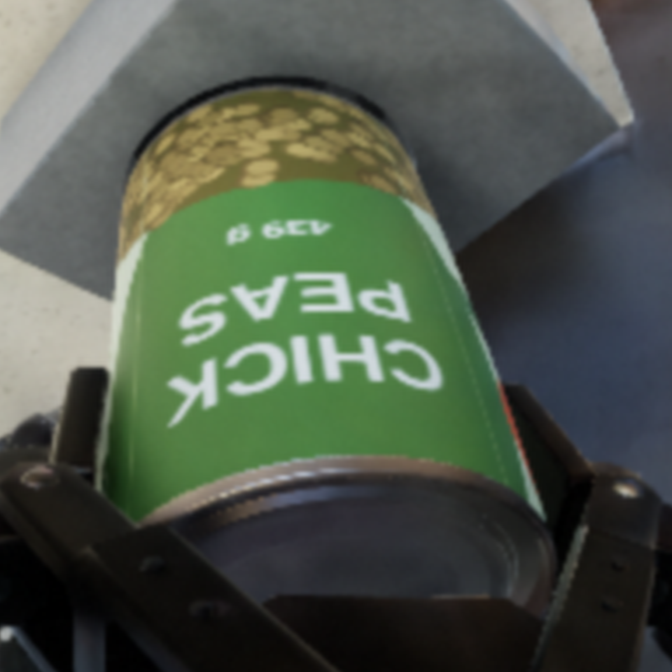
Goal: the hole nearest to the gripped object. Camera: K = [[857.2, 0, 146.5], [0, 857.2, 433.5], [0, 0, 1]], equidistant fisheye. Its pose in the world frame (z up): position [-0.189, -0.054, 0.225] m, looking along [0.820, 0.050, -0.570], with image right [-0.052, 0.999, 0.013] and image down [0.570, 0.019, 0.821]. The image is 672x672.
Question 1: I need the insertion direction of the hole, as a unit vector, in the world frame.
[0.00, 0.00, -1.00]

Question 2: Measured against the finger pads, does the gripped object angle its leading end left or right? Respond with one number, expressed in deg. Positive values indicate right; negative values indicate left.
1

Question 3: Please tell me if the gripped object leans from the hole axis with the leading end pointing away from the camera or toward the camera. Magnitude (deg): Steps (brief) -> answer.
If it were straight, the gripped object would be seen about 42° from end-on
It's seen about 34° from end-on
Its tail end leans 42 - 34 = 8° toward the camera, so its leading end points away from the camera
So: away, 8 degrees

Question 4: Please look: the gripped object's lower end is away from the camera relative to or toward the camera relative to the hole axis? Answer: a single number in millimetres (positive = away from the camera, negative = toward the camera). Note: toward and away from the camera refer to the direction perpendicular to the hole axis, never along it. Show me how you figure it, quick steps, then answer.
Leading end at (273, 220), hole at (271, 202)
Gap along the axis ≈ 7.3 mm
Pushed straight in, it lands at (269, 201)
Its miss has a component of 0.8 px toward the camera
Scale that way ≈ 2.97 px/mm
Offset = 0.8 / 2.97 = 0.3 mm
So: -0.3
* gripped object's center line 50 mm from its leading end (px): (294, 356)
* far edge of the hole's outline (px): (288, 302)
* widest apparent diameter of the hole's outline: 297 px
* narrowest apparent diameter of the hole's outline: 226 px
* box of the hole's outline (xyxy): [121, 76, 417, 303]
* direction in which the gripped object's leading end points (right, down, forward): [0.02, -0.74, 0.67]
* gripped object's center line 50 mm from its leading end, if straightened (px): (298, 377)
